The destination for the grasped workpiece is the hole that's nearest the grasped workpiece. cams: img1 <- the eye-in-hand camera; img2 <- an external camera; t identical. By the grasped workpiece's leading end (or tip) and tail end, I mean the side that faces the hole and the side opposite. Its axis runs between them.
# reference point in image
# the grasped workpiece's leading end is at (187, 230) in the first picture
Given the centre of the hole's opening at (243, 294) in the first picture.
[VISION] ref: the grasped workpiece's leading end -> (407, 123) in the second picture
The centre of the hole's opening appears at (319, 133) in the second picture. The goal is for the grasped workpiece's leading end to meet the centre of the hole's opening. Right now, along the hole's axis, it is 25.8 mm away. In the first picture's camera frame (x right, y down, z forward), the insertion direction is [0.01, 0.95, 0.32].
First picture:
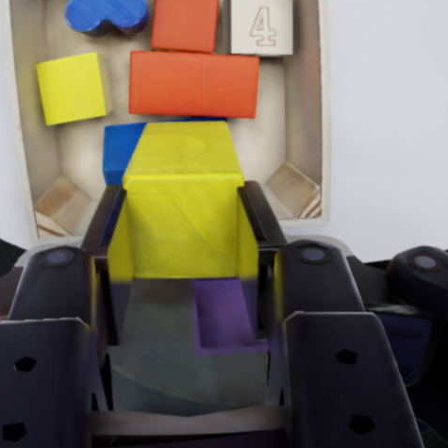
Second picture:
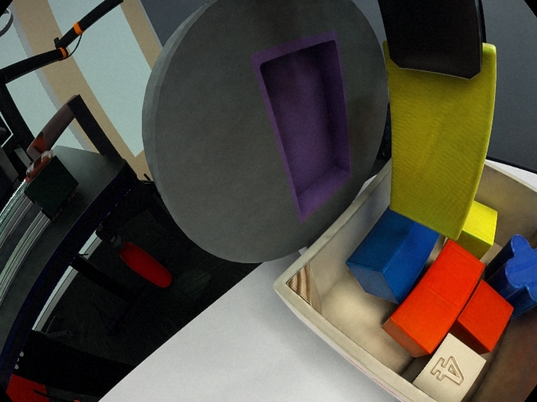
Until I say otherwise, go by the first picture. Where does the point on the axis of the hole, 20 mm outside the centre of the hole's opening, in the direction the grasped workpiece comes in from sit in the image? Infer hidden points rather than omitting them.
(244, 241)

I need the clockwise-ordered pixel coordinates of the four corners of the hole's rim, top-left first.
(191, 259), (271, 256), (313, 340), (200, 348)

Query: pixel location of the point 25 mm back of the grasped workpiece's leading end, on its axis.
(185, 155)

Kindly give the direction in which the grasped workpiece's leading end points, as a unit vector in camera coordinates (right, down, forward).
[0.01, 0.91, 0.41]

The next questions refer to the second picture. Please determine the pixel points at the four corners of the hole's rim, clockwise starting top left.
(258, 64), (335, 39), (350, 174), (301, 217)

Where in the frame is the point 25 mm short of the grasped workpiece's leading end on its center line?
(476, 143)

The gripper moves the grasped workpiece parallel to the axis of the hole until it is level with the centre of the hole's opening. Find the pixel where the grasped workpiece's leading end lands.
(348, 106)

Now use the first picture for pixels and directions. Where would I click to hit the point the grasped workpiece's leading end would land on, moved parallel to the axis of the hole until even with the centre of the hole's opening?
(189, 301)

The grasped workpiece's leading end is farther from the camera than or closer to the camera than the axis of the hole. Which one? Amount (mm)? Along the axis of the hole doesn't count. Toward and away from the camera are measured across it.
closer, 5.3 mm

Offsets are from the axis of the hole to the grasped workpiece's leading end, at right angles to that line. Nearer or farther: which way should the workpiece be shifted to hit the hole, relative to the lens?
Farther

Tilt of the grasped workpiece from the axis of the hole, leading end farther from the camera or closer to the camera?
farther

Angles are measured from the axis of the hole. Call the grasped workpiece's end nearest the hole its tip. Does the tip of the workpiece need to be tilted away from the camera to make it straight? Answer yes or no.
no

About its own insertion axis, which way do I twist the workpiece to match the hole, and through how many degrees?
Counterclockwise, through 2.6 degrees.

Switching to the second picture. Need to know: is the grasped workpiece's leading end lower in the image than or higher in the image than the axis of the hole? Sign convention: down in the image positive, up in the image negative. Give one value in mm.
-13.5
